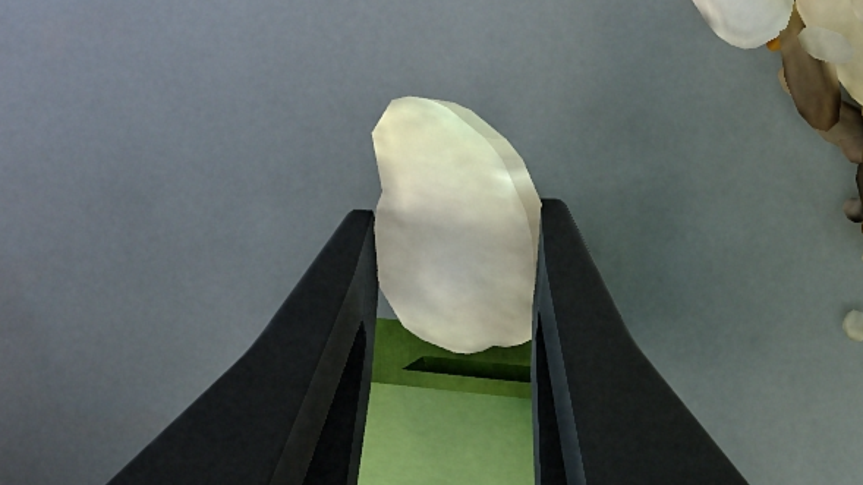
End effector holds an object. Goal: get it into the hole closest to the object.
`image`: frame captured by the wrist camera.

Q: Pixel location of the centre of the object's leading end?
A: [472, 350]
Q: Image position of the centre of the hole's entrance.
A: [486, 370]
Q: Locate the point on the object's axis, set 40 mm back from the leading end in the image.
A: [441, 148]
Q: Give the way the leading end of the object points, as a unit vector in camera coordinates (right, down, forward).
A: [0.07, 0.72, 0.69]
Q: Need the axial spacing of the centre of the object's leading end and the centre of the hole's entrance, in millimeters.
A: 1.7 mm
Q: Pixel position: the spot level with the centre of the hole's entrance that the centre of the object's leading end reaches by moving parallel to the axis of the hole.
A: [473, 357]
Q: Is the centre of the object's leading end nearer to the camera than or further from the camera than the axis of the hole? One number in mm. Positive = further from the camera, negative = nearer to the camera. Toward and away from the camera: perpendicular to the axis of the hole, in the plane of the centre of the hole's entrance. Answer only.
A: +2.9
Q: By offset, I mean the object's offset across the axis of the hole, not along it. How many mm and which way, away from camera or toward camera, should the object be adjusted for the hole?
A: 2.9 mm toward the camera.
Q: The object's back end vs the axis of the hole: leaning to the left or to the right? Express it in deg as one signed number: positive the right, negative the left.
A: +0.1
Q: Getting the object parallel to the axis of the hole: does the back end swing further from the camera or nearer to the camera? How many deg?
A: Further, 1.0°
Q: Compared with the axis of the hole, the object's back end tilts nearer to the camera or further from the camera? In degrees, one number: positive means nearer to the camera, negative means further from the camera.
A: +1.0
